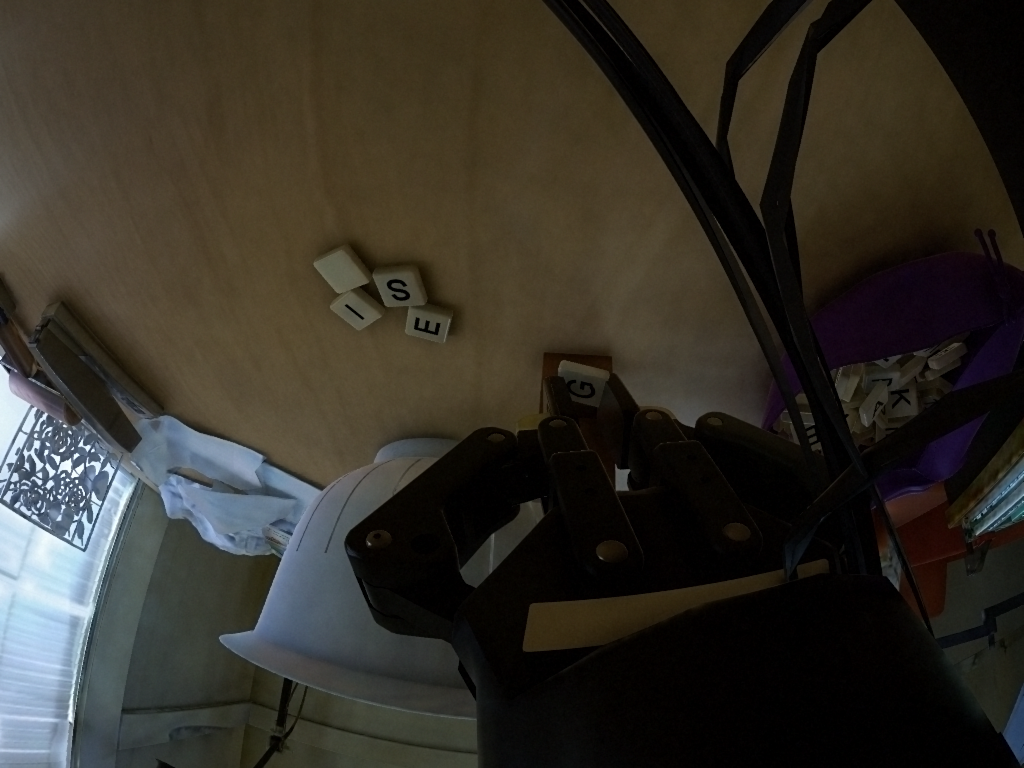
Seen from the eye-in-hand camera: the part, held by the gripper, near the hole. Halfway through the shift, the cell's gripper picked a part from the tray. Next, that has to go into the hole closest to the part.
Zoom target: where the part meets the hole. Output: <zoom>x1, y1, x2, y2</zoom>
<zoom>530, 340, 630, 440</zoom>
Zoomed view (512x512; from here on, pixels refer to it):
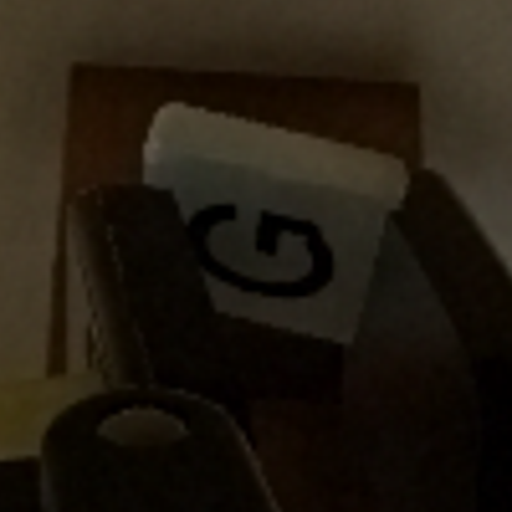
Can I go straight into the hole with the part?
Not yet. Roll the part 13.7 degrees counterclockwise, as seen from its tail end. Then push it straight in.
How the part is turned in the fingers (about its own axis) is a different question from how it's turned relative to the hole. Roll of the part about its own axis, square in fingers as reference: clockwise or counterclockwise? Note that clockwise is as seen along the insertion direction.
Clockwise
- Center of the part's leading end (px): (257, 302)
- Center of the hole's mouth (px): (242, 366)
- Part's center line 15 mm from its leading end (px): (273, 184)
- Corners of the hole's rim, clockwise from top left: (119, 326), (366, 341), (367, 405), (115, 390)
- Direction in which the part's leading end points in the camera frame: [0.05, 0.61, 0.79]
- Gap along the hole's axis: 9 mm
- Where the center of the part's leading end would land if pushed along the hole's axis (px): (247, 367)
